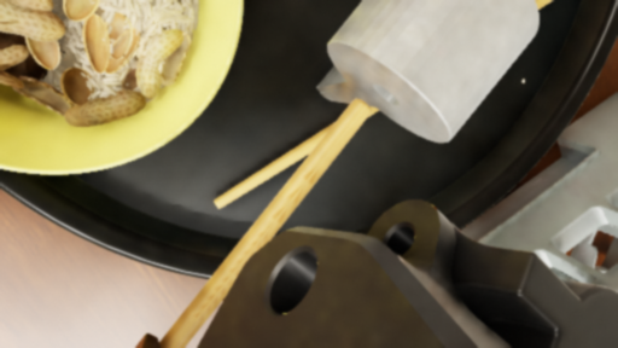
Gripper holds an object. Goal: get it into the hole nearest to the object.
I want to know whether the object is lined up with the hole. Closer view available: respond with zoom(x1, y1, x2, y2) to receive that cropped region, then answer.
zoom(270, 50, 400, 180)
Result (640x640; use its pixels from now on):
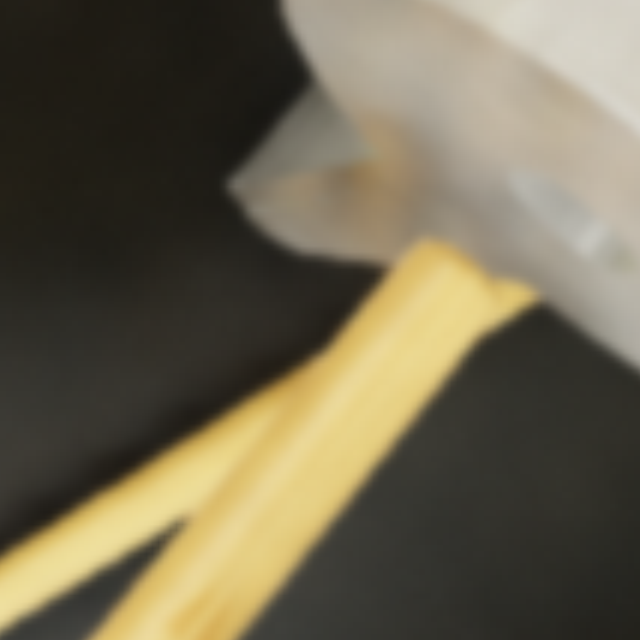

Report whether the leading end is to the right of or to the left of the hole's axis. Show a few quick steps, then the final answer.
Leading end at [465, 264], hole at [573, 223]
Gap along the axis ≈ 5.6 mm
Pushed straight in, it lands at [519, 199]
Its miss has a component of 56.8 px left
Scale that way ≈ 15.38 px/mm
Offset = 56.8 / 15.38 = 3.7 mm
So: left

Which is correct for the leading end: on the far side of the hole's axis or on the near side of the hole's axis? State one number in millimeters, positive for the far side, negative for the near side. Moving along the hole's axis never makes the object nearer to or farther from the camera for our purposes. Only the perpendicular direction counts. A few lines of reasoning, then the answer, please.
Leading end at [465, 264], hole at [573, 223]
Gap along the axis ≈ 5.6 mm
Pushed straight in, it lands at [519, 199]
Its miss has a component of 15.3 px to the far side
Scale that way ≈ 3.78 px/mm
Offset = 15.3 / 3.78 = 4.0 mm
So: 4.0

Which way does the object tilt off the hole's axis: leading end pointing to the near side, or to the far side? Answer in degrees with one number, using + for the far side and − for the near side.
1

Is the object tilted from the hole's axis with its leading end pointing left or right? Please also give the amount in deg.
0°

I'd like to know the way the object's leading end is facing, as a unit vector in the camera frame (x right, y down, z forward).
[0.62, -0.78, 0.01]

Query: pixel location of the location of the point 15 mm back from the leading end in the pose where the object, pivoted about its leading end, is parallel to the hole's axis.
[322, 440]
